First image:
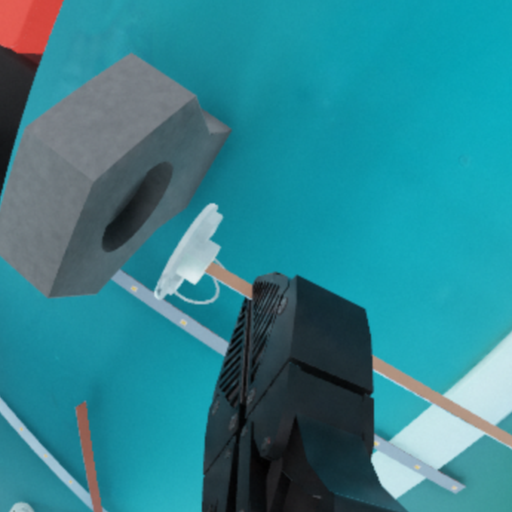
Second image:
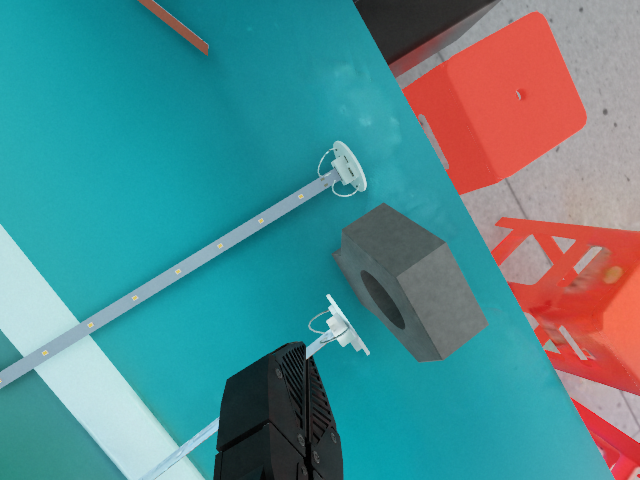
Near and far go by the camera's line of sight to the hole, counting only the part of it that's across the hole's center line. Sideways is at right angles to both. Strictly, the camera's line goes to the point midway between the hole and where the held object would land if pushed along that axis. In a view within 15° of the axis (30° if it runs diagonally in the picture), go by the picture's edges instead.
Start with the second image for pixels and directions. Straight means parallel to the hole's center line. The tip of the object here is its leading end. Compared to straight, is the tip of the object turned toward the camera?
Yes

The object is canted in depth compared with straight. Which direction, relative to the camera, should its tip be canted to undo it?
Away from the camera

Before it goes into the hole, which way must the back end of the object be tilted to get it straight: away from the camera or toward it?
The back end must be tilted 6° toward the camera.

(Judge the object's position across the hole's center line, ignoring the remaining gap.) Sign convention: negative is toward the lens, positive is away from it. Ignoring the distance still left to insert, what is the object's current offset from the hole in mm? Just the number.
-2.9

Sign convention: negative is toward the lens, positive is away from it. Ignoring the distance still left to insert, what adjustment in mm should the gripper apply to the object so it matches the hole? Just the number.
2.9

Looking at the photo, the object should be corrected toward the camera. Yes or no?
No
